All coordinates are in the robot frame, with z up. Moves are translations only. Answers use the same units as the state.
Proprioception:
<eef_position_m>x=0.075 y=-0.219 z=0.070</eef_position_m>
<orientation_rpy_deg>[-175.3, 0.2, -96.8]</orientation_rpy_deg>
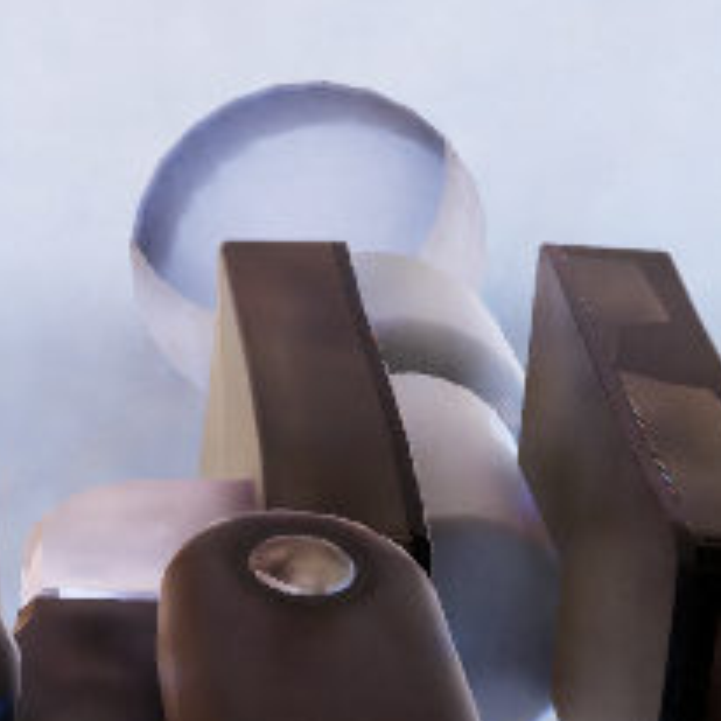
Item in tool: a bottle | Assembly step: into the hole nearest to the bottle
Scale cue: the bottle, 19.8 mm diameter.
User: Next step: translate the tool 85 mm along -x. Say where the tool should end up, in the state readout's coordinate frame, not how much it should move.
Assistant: x=-0.010 y=-0.219 z=0.070
